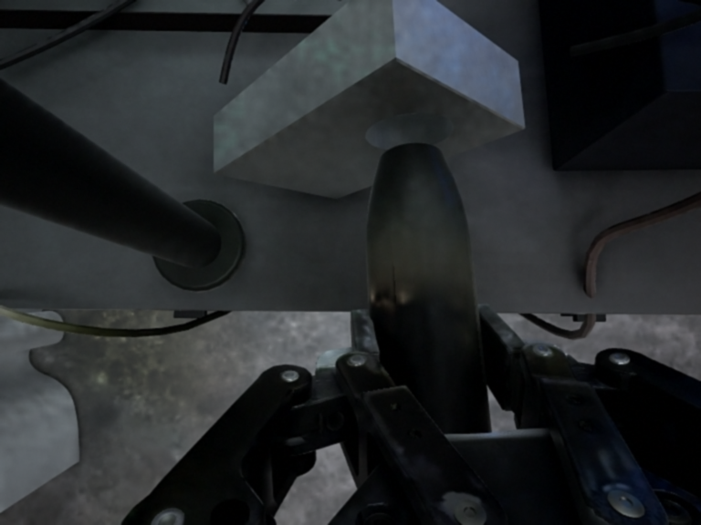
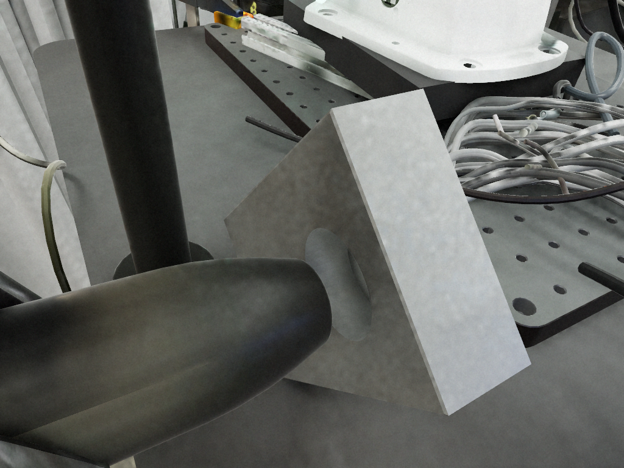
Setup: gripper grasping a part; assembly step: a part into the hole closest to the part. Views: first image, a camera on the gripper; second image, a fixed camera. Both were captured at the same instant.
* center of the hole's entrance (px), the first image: (409, 133)
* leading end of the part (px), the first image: (410, 155)
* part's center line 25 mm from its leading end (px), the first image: (415, 216)
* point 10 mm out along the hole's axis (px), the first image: (410, 157)
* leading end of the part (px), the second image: (310, 300)
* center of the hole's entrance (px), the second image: (335, 284)
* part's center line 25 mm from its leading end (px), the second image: (227, 328)
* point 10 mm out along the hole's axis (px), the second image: (305, 297)
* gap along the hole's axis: 8 mm
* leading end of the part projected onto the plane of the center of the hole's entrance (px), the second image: (335, 290)
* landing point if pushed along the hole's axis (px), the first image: (408, 135)

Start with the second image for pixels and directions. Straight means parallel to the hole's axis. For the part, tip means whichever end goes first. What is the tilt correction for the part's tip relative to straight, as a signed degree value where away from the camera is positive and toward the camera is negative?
-4°

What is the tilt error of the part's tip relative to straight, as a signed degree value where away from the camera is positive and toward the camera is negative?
+4°

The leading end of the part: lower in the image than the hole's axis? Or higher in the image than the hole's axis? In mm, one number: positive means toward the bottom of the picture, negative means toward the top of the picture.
1

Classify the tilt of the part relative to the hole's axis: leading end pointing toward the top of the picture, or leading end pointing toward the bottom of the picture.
down

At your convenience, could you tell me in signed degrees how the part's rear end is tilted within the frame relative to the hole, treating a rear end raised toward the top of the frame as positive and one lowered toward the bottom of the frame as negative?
+3°

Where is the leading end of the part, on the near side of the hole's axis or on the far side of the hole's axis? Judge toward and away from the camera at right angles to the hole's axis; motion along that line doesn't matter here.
far side
